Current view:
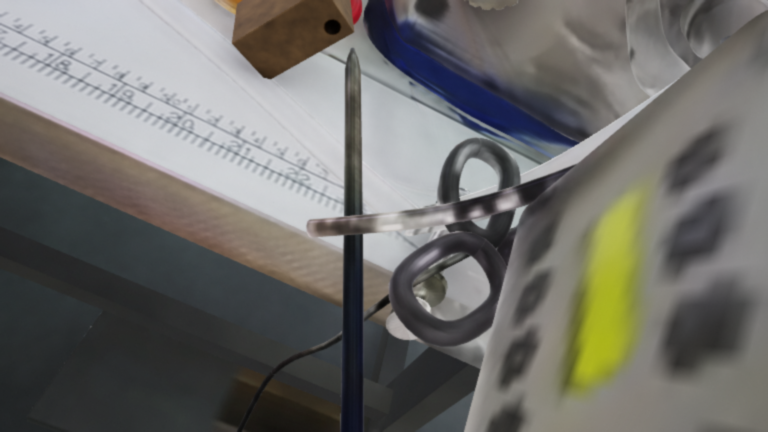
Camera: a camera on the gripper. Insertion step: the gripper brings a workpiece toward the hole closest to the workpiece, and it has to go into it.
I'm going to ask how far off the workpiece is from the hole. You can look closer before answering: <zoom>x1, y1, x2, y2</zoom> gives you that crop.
<zoom>290, 0, 440, 150</zoom>
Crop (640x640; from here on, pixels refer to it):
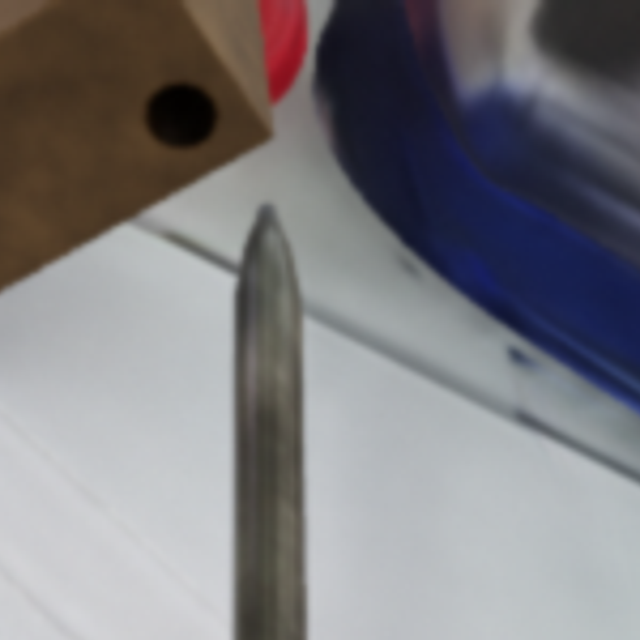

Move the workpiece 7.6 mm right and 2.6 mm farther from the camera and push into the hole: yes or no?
No. That move goes the wrong way. Swing the workpiece's tail end 5° right and 9° closer to the camera, pivoting on its leading end. Shift the workpiece 7.6 mm left and 2.6 mm farther from the camera. Then guide it straight in.

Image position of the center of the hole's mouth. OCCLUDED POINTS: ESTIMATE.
(181,116)

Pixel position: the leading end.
(267,208)

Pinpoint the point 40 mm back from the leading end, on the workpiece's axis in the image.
(262,535)

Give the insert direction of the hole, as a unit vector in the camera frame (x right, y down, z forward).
[-0.10, -0.78, 0.62]

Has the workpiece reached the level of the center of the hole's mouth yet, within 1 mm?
no

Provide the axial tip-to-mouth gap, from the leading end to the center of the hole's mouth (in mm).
21.3 mm

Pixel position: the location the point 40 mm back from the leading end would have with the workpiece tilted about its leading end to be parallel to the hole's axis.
(299,481)

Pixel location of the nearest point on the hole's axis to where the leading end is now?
(191,237)

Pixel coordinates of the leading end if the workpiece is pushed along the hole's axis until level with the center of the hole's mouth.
(253,87)
